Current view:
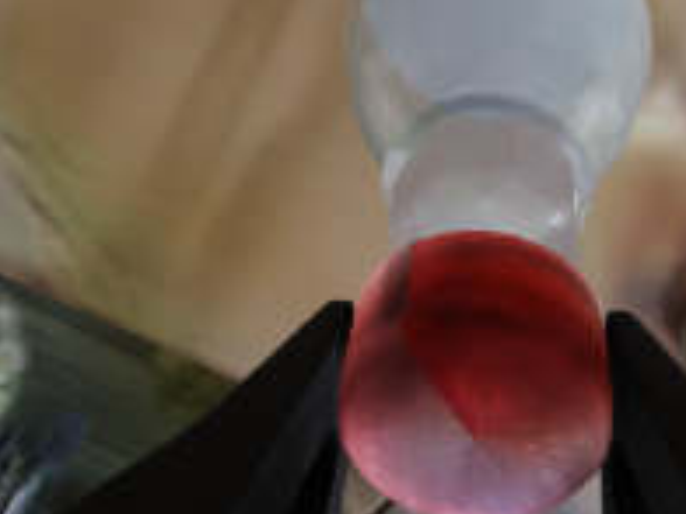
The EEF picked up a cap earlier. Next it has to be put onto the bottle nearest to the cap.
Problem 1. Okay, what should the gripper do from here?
Shift the cap 4.7 mm closer to the camera. Then slide it straight on.

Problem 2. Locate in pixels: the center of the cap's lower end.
x=478, y=333

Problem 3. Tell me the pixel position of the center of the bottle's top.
x=483, y=248

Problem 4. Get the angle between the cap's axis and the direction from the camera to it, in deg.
42

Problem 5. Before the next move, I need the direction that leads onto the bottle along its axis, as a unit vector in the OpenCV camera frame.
[0.05, -0.50, 0.86]

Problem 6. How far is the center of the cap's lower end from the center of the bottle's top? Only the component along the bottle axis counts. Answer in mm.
11.7 mm

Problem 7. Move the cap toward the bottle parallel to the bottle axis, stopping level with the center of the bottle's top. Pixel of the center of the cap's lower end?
x=482, y=275
